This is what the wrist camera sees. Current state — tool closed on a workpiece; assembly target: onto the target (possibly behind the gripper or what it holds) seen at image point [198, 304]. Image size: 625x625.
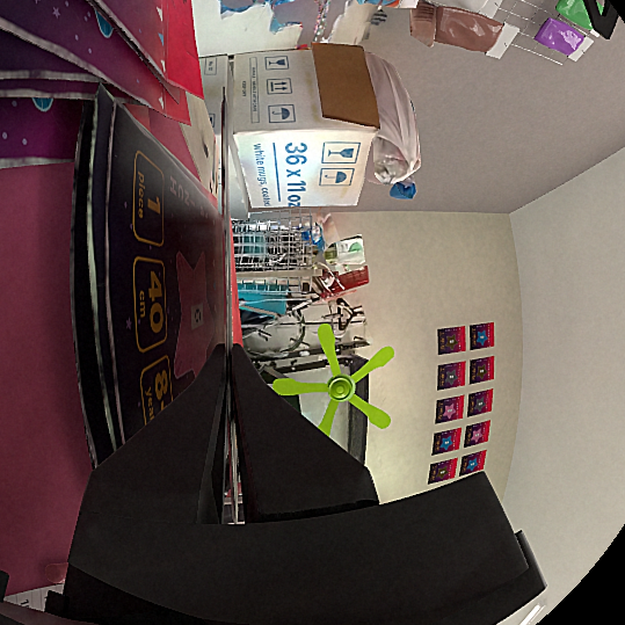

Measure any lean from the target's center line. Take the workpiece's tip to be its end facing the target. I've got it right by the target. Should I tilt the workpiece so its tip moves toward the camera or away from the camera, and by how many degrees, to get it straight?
Tip away from the camera, 8.5°

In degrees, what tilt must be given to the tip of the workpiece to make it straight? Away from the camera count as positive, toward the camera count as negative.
+8.5°

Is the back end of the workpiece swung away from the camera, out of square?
Yes
